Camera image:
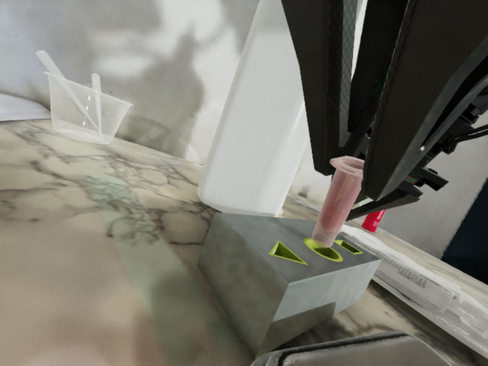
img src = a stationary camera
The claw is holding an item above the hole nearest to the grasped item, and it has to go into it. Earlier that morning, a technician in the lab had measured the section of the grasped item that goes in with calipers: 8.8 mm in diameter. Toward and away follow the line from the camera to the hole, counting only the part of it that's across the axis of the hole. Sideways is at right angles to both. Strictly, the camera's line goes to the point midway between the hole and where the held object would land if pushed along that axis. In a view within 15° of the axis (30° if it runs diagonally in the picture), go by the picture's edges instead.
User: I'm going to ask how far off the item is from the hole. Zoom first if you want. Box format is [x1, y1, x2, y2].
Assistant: [270, 160, 380, 270]
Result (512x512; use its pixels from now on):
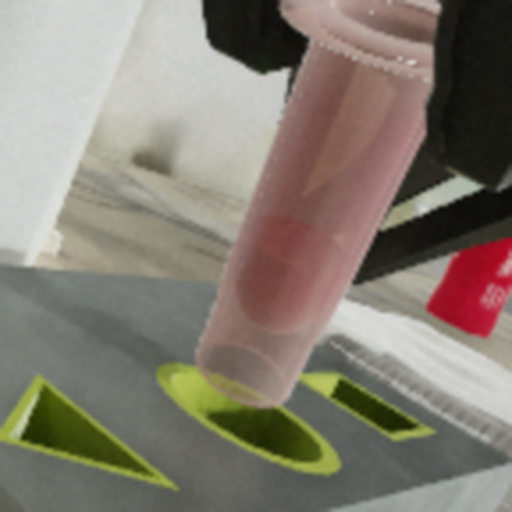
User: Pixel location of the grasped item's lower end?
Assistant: [242, 372]
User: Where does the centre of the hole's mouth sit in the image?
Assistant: [245, 414]
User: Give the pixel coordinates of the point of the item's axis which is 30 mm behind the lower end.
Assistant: [382, 52]
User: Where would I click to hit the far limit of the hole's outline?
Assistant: [253, 395]
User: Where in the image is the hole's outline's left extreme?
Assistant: [173, 375]
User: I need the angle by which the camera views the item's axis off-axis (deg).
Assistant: 53°
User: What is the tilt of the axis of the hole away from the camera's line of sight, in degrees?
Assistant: 73°
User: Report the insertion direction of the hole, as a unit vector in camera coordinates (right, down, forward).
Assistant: [-0.35, 0.92, 0.17]
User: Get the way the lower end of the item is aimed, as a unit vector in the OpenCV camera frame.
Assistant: [-0.14, 0.87, 0.47]
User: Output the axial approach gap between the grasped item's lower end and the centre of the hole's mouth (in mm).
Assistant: 2.8 mm
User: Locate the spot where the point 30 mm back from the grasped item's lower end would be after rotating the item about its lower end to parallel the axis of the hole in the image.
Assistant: [398, 38]
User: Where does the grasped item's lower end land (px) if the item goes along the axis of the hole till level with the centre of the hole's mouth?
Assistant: [228, 401]
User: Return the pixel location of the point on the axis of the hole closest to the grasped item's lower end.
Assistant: [259, 384]
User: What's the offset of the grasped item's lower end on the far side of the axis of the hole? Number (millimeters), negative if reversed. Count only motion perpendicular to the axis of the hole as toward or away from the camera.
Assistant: 1.0
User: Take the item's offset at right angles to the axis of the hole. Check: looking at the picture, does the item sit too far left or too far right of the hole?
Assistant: Too far left
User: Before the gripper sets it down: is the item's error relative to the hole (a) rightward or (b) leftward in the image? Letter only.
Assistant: b
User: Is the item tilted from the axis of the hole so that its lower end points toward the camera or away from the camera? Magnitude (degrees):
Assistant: Away, 22°
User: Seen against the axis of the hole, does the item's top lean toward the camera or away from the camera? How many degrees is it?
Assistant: Toward, 22°
